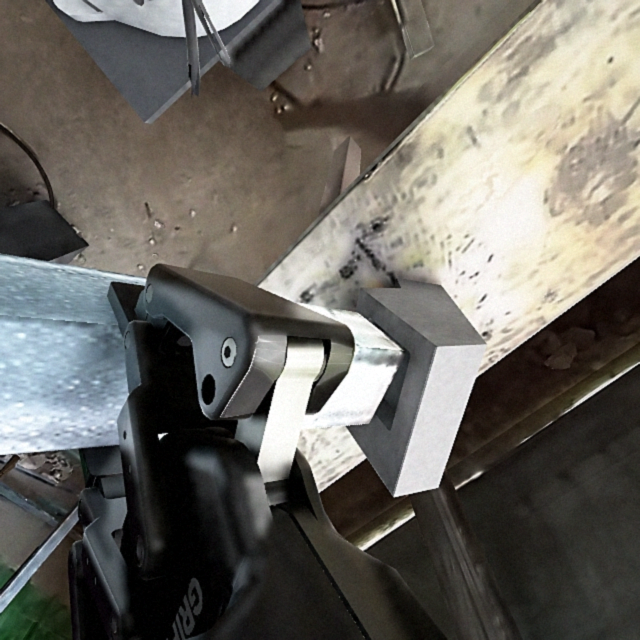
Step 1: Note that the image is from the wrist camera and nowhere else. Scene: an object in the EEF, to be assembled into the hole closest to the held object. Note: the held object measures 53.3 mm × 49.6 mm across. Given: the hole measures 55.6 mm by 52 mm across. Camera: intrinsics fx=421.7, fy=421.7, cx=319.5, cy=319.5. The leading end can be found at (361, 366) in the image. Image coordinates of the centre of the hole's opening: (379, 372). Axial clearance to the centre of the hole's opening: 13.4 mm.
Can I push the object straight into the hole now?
No. Swing the object's back end 4 degrees down in the image and 18 degrees away from the camera, pivoting on its leading end. Turn it 4 degrees counterclockwise, as seen from its back end. Move the object 4.6 mm down in the image and 1.4 mm away from the camera. Then slide it straight in.

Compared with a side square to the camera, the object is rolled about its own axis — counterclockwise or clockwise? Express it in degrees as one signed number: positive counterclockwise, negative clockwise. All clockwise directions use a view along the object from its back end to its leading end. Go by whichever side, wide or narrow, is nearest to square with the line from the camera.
-32

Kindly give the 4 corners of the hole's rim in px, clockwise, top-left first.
(368, 316), (411, 353), (390, 432), (353, 387)

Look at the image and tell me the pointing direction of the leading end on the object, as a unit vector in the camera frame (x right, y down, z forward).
[0.75, 0.10, 0.65]

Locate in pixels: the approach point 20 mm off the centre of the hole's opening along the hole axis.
(351, 374)

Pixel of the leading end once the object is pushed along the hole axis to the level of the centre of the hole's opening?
(379, 365)

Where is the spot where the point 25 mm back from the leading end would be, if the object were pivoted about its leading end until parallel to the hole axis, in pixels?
(325, 368)
